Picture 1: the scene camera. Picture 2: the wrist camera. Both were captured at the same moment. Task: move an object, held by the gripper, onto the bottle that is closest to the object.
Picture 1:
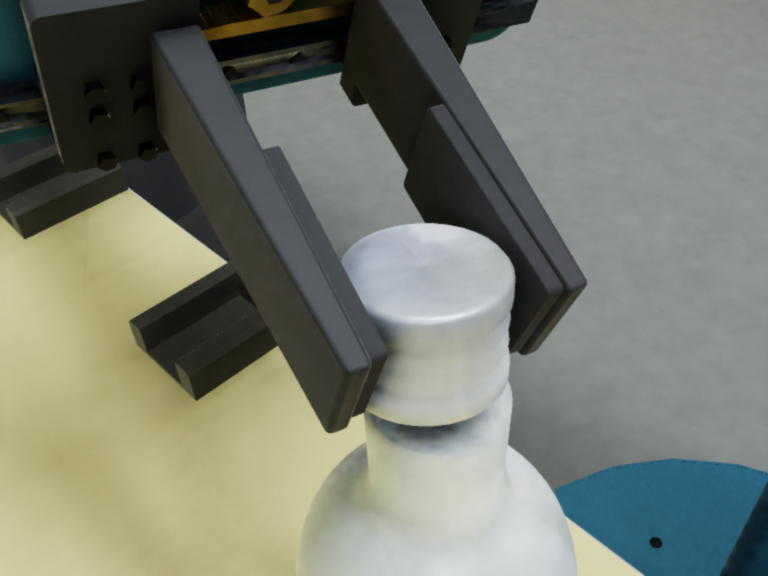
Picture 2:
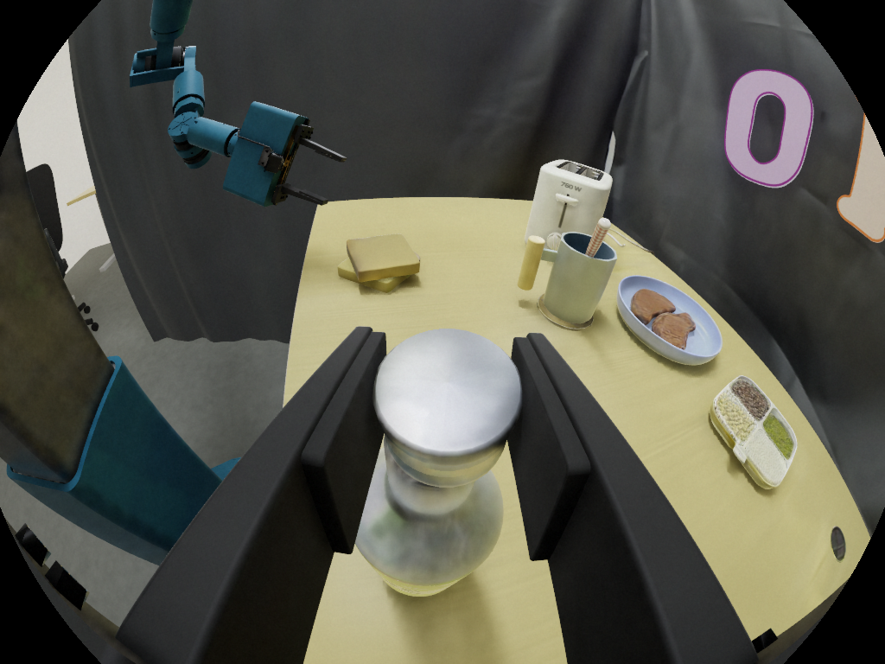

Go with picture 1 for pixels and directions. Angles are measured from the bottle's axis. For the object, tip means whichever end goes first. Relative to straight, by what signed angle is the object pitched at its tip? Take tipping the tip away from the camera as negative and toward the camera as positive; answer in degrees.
+8°
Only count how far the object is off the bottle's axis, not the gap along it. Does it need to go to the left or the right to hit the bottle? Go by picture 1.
right
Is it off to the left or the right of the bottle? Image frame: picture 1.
left
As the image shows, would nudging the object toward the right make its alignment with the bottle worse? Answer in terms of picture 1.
No
